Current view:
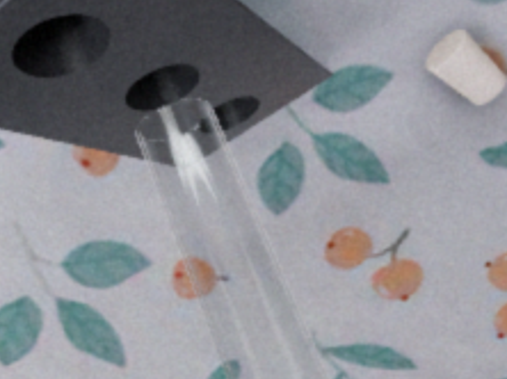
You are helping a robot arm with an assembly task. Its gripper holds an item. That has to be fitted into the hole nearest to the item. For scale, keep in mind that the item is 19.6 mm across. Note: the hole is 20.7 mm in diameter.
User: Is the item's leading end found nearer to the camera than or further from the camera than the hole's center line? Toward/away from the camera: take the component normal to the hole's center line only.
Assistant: Nearer
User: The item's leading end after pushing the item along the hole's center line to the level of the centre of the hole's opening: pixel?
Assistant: (154, 76)
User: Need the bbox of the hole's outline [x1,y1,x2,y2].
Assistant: [125, 64, 199, 110]
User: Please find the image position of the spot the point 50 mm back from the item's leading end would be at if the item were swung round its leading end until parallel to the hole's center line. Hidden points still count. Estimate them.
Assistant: (257, 314)
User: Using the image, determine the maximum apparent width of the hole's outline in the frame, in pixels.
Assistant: 79 px
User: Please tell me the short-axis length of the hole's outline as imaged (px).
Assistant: 38 px
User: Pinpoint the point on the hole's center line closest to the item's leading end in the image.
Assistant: (181, 131)
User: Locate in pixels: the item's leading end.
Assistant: (173, 120)
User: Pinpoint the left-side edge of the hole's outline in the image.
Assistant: (126, 104)
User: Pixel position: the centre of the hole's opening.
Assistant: (163, 88)
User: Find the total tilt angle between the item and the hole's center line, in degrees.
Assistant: 1°
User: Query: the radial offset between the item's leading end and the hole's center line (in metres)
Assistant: 0.0076 m
